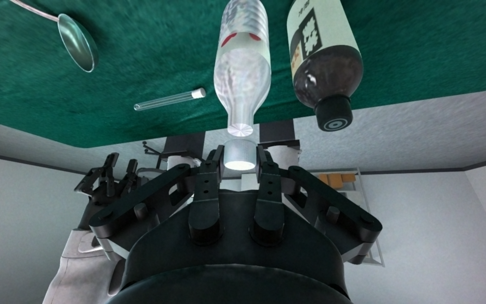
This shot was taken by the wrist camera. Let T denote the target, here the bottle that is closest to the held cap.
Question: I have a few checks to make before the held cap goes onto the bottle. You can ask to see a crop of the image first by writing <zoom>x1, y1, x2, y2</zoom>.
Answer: <zoom>180, 90, 280, 190</zoom>
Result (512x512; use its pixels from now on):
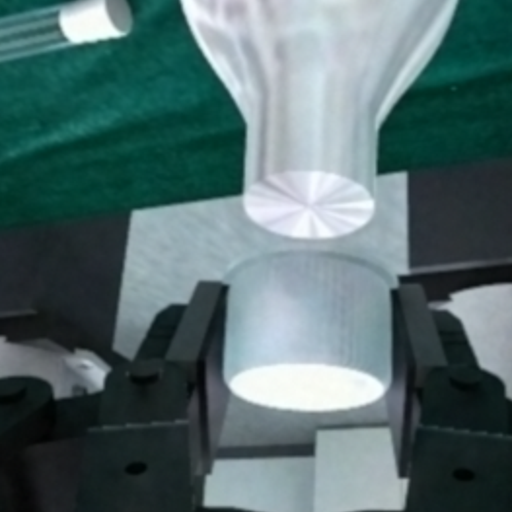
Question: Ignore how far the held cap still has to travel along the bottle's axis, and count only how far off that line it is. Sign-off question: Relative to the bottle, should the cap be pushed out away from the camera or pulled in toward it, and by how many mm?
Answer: In toward the camera, 5.4 mm
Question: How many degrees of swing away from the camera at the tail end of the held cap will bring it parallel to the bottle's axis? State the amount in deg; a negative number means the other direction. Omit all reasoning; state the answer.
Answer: 1
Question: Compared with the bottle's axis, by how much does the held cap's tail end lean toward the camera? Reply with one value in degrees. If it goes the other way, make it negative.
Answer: 1
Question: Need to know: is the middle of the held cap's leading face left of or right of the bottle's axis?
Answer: right
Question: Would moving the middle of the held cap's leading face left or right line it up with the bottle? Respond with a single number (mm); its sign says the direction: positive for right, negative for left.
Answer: -0.9
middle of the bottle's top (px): [309, 207]
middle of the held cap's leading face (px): [310, 283]
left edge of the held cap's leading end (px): [223, 280]
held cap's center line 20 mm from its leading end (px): [307, 378]
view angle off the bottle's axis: 60°
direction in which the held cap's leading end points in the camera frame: [0.02, -0.92, 0.38]
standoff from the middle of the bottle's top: 14.0 mm
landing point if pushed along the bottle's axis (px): [312, 221]
